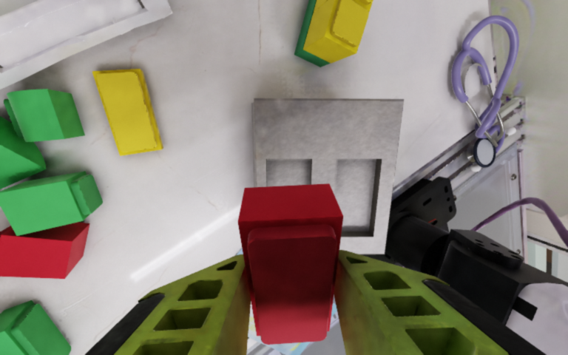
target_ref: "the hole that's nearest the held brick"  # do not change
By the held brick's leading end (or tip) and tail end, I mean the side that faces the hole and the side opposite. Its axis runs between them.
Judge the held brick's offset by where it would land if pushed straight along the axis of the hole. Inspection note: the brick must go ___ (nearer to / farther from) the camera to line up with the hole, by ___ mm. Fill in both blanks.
Farther from, 9.8 mm
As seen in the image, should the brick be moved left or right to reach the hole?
Right
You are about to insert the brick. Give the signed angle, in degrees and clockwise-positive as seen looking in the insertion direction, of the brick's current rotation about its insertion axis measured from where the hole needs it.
-2.4°
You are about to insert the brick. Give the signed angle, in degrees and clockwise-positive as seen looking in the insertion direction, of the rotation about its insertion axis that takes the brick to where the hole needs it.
+2.4°
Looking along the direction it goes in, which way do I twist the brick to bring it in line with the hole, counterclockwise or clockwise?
Twist it 2.4° clockwise.
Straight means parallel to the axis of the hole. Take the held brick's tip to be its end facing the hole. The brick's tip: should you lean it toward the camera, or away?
away
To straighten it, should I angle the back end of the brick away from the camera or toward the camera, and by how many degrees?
Toward the camera, 14.9 degrees
